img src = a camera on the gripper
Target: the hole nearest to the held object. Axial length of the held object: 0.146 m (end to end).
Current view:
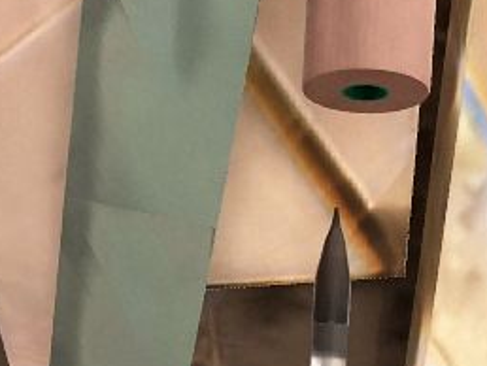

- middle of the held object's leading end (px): x=336, y=207
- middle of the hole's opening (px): x=365, y=92
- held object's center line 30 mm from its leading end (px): x=328, y=348
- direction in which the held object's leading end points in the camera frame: [0.06, -1.00, 0.04]
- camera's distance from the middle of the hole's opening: 16.5 cm
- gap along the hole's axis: 23.3 mm
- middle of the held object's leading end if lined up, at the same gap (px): x=358, y=205
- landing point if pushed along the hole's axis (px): x=343, y=97
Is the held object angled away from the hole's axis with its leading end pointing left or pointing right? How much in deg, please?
left, 0.2°
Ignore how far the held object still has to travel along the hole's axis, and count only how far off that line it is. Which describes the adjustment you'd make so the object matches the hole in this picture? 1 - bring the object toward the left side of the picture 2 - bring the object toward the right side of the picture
2
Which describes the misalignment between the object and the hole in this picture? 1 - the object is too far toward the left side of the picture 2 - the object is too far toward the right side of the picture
1
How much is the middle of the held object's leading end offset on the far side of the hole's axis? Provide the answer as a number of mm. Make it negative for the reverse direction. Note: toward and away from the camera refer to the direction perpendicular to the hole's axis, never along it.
3.4
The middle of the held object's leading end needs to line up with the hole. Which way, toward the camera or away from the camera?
toward
